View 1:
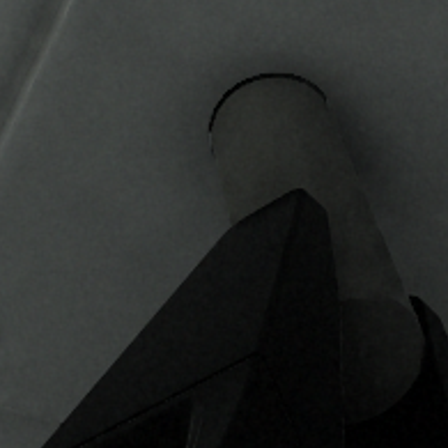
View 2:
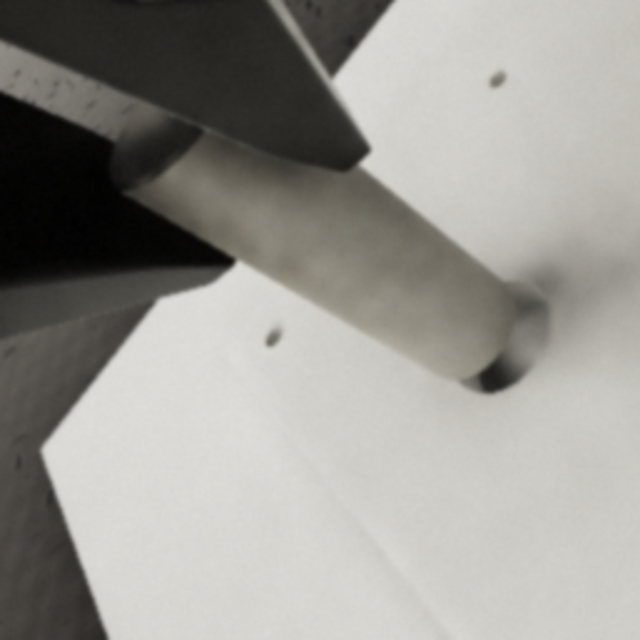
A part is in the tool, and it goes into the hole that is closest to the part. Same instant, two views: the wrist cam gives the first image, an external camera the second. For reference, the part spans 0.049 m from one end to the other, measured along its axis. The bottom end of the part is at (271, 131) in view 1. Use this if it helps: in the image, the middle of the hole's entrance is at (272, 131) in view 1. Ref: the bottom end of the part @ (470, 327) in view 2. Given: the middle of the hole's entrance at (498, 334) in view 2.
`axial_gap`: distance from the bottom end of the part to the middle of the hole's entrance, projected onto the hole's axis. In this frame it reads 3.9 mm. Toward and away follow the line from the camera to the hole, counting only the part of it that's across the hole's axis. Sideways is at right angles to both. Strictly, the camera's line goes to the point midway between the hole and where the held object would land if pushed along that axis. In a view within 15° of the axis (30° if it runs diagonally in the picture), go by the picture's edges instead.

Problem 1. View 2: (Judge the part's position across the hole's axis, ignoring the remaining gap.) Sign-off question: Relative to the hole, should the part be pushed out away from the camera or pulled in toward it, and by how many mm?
In toward the camera, 1.7 mm
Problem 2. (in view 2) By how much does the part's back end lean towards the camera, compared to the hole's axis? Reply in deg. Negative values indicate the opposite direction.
-1
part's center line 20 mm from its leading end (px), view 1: (297, 209)
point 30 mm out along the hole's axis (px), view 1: (306, 252)
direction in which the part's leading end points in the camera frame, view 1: [-0.19, -0.39, 0.90]
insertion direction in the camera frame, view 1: [-0.17, -0.40, 0.90]
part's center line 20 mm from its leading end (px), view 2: (373, 261)
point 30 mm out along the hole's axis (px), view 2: (350, 234)
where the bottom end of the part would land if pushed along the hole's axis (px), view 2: (486, 338)
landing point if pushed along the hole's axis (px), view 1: (268, 117)
